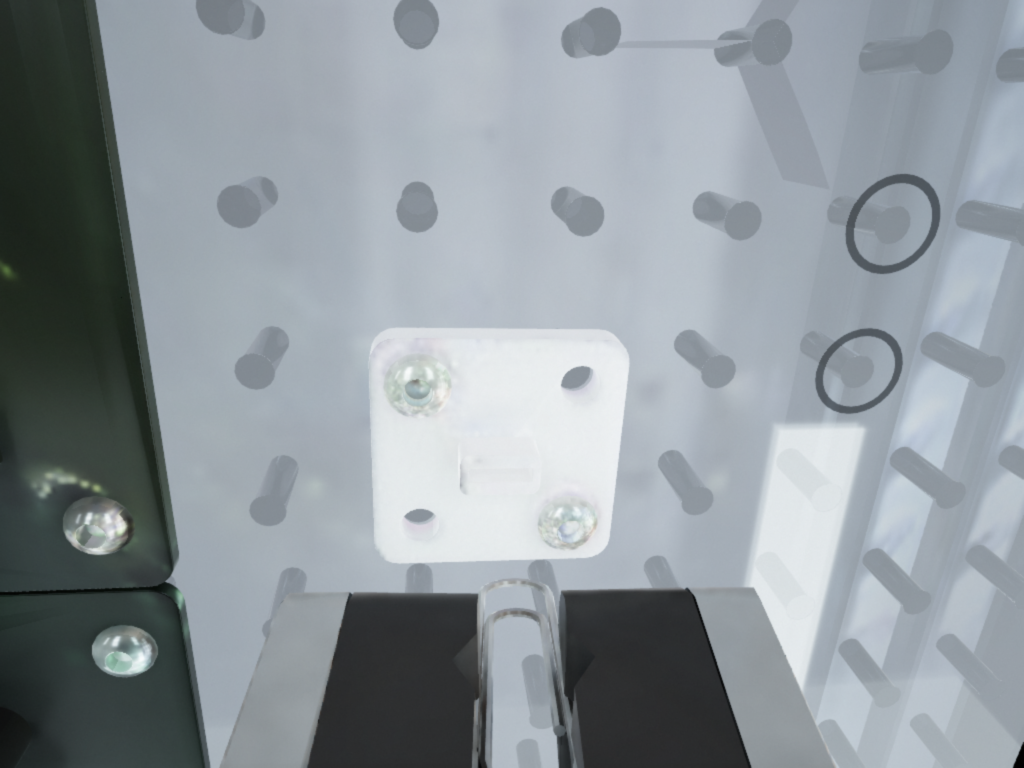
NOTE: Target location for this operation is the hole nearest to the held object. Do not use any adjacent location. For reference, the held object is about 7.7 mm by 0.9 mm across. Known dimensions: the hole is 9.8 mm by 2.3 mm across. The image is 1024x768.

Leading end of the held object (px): (514, 580)
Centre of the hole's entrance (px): (500, 475)
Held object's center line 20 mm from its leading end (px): (519, 675)
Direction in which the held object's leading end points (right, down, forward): [-0.02, -0.10, 0.99]
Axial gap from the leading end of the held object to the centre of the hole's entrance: 33 mm
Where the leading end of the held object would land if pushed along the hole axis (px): (487, 442)
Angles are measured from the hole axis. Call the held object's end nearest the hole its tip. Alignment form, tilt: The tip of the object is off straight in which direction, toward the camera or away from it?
The tip is off straight by 17.1° away from the camera.
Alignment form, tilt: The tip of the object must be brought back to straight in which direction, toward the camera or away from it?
The tip must be brought back 17.1° toward the camera.
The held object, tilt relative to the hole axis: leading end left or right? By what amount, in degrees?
2.6 degrees right
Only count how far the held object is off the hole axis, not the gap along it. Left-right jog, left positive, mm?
-1 mm
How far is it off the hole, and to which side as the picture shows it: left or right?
1 mm to the left
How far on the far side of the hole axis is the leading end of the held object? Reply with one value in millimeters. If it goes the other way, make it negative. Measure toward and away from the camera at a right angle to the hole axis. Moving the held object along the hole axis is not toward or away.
-6
